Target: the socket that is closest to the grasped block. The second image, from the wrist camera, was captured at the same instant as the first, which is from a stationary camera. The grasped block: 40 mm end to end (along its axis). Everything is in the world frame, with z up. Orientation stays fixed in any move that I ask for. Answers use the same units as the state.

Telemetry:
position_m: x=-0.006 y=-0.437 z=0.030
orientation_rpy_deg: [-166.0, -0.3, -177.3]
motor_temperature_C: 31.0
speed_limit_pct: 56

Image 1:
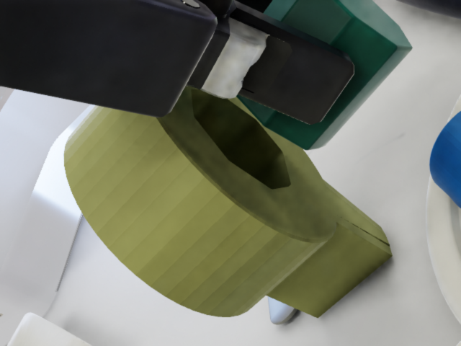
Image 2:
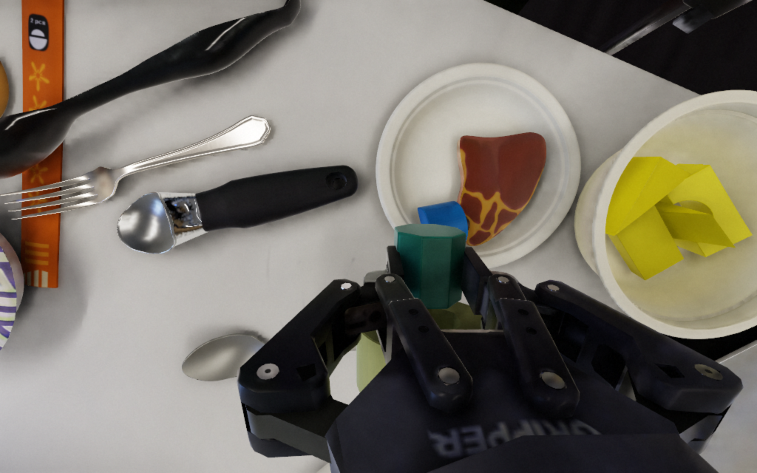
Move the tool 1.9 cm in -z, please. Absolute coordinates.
x=-0.006 y=-0.437 z=0.011
